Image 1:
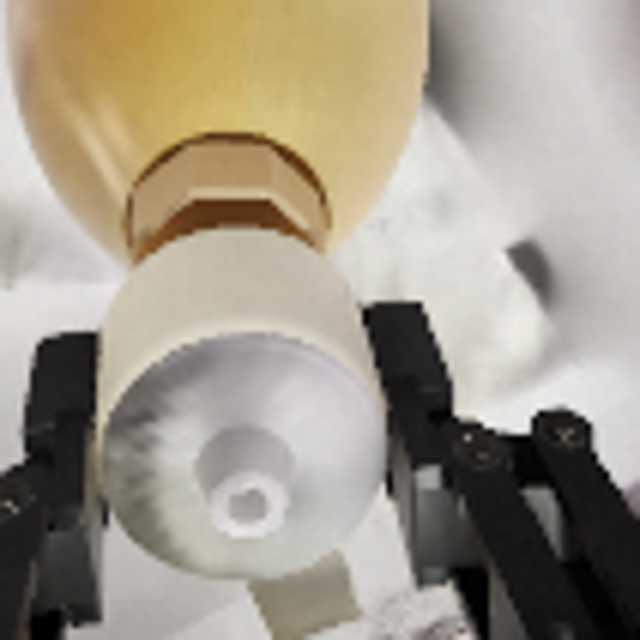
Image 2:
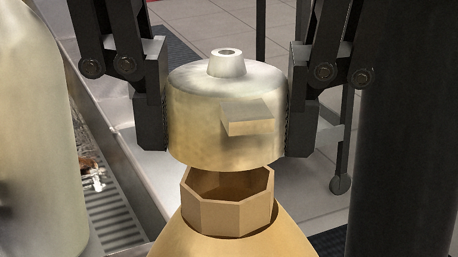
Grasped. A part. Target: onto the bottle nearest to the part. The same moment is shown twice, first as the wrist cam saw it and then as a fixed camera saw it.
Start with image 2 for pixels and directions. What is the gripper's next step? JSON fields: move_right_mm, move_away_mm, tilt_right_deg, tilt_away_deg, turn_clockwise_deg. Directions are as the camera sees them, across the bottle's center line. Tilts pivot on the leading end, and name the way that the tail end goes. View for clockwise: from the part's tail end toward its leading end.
{"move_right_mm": 0.1, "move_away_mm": 1.9, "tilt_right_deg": -1, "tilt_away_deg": -5, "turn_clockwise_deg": 0}
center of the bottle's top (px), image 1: [228, 275]
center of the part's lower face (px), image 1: [233, 342]
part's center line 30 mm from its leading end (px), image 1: [246, 498]
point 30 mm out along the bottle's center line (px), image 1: [239, 424]
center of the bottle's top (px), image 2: [227, 176]
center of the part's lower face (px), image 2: [226, 146]
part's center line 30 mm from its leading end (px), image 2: [226, 54]
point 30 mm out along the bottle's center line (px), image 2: [226, 93]
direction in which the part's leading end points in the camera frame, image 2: [0.00, 0.91, 0.40]
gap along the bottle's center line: 12.5 mm
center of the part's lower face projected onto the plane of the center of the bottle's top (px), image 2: [227, 180]
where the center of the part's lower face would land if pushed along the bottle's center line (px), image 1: [229, 286]
